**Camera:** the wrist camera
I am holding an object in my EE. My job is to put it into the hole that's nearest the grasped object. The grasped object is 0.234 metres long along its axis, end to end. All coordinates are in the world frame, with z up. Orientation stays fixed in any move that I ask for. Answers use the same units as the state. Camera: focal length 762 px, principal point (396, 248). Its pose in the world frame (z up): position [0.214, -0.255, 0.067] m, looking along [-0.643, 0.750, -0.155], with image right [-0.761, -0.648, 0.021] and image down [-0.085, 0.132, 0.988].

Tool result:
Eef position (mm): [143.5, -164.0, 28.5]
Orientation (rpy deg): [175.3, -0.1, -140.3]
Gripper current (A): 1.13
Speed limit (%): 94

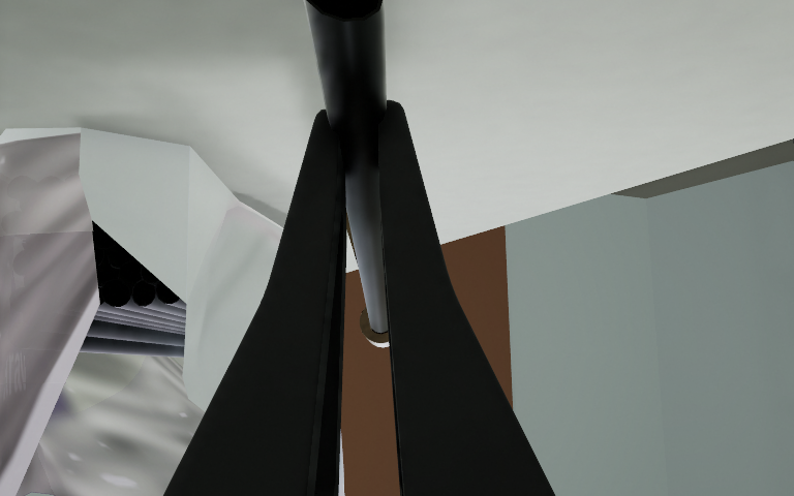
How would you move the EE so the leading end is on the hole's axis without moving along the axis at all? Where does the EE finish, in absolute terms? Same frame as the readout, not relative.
[143.5, -164.0, 28.0]
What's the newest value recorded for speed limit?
94%
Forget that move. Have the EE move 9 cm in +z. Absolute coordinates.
[143.5, -164.0, 118.5]
